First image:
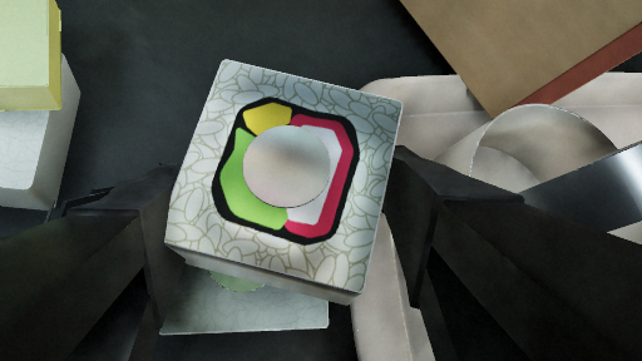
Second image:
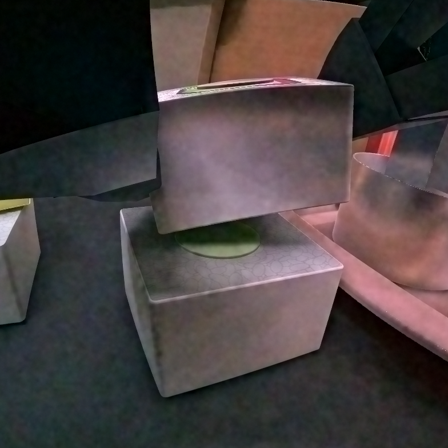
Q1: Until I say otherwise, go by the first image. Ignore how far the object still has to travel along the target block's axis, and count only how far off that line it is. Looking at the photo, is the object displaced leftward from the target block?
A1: No

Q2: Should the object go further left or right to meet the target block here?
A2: left

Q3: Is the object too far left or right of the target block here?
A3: right

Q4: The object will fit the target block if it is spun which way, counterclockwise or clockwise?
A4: counterclockwise

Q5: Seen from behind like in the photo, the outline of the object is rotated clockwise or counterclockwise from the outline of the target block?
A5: clockwise

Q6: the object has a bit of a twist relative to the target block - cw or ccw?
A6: cw

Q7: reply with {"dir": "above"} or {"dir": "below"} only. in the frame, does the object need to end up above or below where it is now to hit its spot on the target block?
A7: {"dir": "below"}

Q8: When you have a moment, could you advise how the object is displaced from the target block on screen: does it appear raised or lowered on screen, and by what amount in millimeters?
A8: Raised, 10 mm

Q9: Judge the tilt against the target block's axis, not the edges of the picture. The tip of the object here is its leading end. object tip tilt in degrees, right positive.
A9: 13

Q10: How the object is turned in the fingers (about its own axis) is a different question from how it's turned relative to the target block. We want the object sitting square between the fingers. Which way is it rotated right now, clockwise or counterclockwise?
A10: Right now it's rotated clockwise, by 16°.

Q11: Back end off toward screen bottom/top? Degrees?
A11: Toward screen top, 3°

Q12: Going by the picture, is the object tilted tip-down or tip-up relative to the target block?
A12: tip-down
